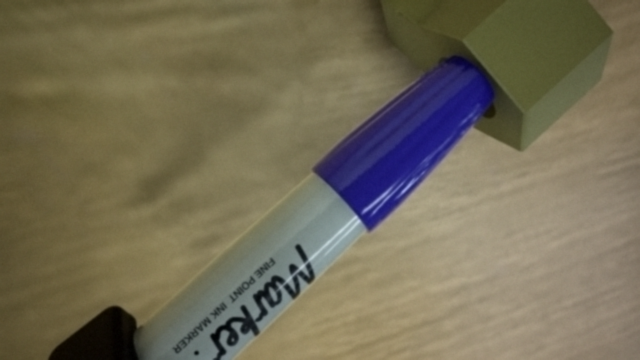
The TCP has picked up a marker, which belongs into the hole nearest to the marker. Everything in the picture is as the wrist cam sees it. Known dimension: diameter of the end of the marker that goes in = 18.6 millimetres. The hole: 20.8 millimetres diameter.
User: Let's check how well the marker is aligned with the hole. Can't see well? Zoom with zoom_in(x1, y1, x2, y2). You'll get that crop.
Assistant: zoom_in(260, 0, 600, 340)
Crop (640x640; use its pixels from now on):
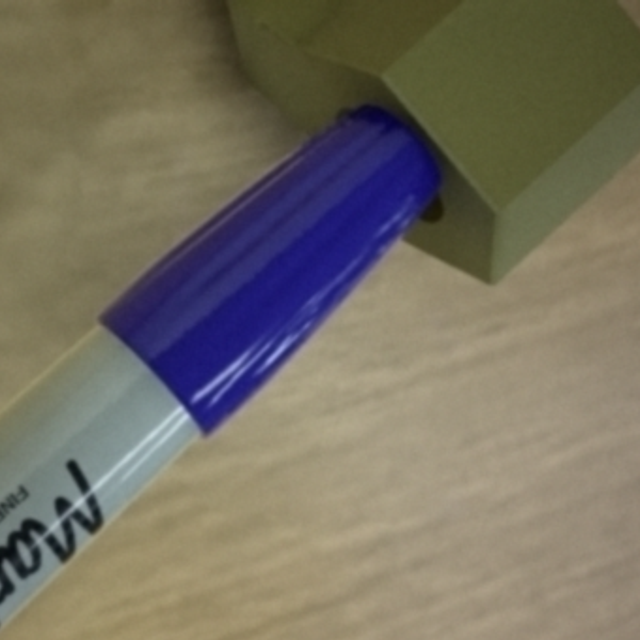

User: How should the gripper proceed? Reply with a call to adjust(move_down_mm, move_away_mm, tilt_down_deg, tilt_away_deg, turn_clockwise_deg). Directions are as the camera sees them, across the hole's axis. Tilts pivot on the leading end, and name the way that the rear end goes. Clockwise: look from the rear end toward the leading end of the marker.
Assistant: adjust(0.8, 10.2, -1, 1, 0)
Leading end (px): x=398, y=148
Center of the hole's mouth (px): x=388, y=166
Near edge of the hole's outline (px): x=407, y=148
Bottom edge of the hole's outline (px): x=439, y=221
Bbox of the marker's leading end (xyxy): [355, 101, 443, 193]
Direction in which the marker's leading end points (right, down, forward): [0.73, -0.67, 0.10]

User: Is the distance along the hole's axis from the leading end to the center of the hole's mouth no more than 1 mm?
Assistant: Yes
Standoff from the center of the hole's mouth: 1 mm
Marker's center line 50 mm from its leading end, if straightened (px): x=112, y=405
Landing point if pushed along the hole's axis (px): x=403, y=144
